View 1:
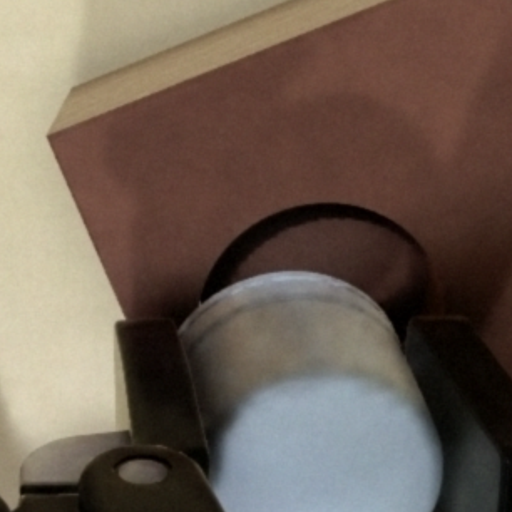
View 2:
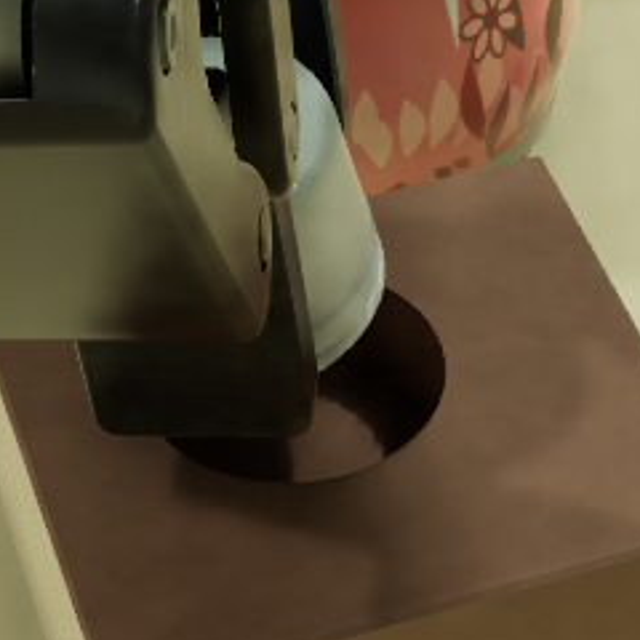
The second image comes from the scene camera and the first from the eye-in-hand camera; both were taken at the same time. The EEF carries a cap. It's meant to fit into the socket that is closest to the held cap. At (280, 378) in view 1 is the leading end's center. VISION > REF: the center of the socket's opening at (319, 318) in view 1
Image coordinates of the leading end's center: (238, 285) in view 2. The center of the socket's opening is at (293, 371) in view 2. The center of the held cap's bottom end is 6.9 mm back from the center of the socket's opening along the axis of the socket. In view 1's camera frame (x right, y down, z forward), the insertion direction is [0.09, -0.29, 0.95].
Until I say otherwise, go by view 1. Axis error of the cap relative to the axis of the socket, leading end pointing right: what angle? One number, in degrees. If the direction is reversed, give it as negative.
-5
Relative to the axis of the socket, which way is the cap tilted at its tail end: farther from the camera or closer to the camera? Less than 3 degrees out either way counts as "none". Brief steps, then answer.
If it were straight, the cap would be seen about 23° from end-on
It's seen about 31° from end-on
Its tail end leans 31 - 23 = 8° farther from the camera, so its leading end points closer to the camera
Final answer: Farther
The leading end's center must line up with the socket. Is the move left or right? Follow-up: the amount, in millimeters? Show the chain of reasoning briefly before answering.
Leading end at (280, 378), socket at (319, 318)
Gap along the axis ≈ 6.9 mm
Pushed straight in, it lands at (277, 357)
Its miss has a component of 48.7 px left
Scale that way ≈ 7.54 px/mm
Offset = 48.7 / 7.54 = 6.5 mm
Final answer: 6.5 mm right
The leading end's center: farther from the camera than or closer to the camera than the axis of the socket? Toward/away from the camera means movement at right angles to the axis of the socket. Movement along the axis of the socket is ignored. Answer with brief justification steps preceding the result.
View 1: leading end at (280, 378), socket at (319, 318)
View 2: leading end at (238, 285), socket at (293, 371)
Let g be the gap along the axis, d the offset away from view 1's camera, and s the offset to the right in view 1
s ≈ -6.5 mm
In view 1 it looks 6.5 mm out along the axis: 0.36 g + 0.93 d + 0.05 s = 6.5
In view 2 it looks 9.3 mm out along the axis: 0.72 g - 0.03 d - 0.69 s = 9.3
Solving: g = 6.9 mm, d = 4.7 mm
Final answer: Farther
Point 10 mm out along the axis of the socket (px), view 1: (326, 346)
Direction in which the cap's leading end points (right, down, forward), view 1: [-0.03, -0.39, 0.92]
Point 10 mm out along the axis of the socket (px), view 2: (287, 300)
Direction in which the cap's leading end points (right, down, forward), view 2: [0.10, 0.65, 0.75]
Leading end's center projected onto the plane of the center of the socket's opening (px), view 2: (243, 334)
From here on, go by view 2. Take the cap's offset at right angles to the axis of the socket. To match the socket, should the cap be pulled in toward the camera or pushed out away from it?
Pulled in
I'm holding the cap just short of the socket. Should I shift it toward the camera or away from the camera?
I should shift it toward the camera.
